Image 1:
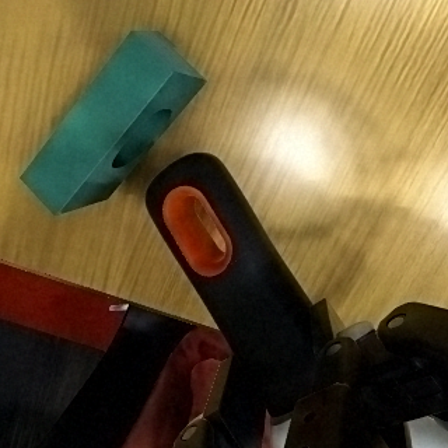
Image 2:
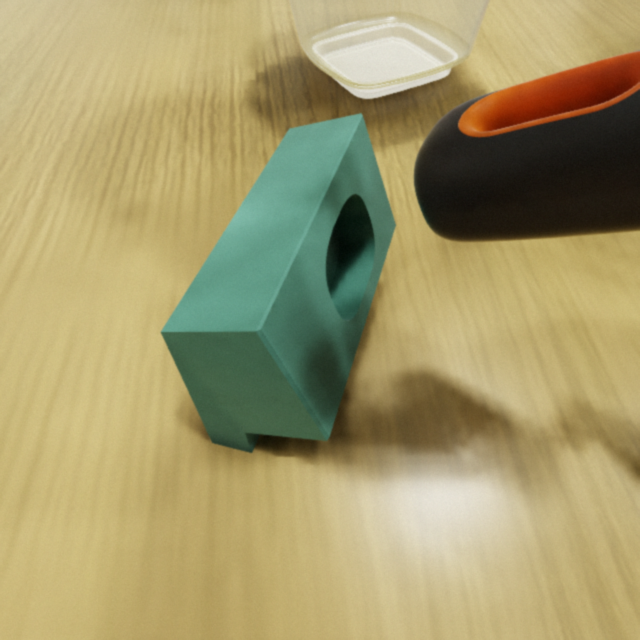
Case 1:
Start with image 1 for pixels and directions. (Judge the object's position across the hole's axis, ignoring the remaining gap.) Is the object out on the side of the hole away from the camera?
No

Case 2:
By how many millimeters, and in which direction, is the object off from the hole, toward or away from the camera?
20 mm toward the camera

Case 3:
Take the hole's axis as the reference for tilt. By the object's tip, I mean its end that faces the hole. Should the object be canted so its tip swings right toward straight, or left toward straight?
Left

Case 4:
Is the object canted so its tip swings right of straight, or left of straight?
Right

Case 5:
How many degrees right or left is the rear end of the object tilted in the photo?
11° left.
